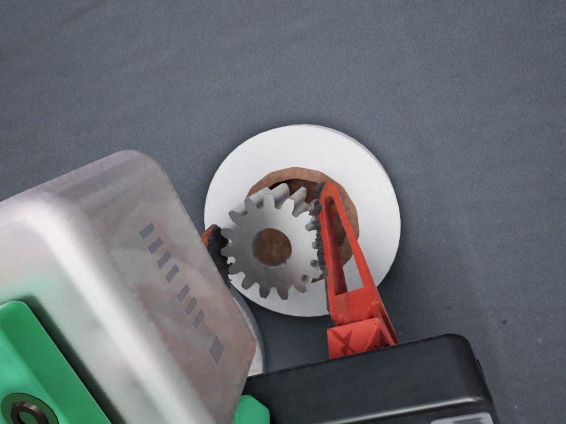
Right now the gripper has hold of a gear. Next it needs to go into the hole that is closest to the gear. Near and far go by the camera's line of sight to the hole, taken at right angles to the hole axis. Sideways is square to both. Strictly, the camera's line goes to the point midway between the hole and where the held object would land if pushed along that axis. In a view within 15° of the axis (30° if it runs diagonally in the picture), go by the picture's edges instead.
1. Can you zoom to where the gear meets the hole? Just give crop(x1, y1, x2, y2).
crop(180, 110, 390, 320)
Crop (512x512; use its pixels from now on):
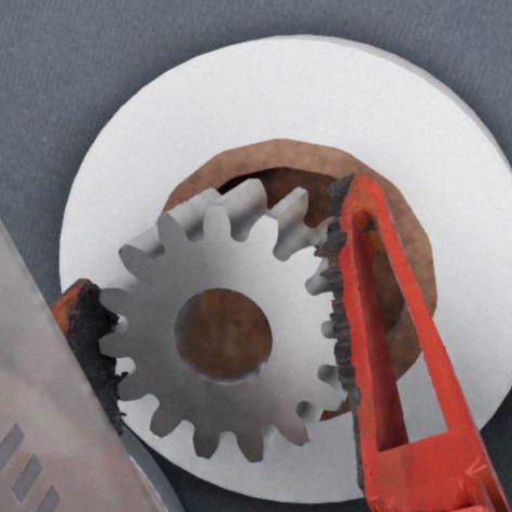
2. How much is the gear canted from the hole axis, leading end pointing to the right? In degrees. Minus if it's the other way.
3
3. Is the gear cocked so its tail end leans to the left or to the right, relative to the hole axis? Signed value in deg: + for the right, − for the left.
-3
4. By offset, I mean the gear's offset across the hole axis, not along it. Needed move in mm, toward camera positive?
-3.1 mm
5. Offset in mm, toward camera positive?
3.1 mm
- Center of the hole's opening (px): [286, 285]
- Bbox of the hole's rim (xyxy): [171, 167, 406, 396]
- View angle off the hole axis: 19°
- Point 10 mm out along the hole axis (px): [278, 300]
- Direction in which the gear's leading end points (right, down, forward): [0.23, -0.22, 0.95]
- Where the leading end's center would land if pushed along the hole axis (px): [279, 264]
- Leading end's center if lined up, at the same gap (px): [267, 319]
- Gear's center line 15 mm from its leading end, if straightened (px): [242, 321]
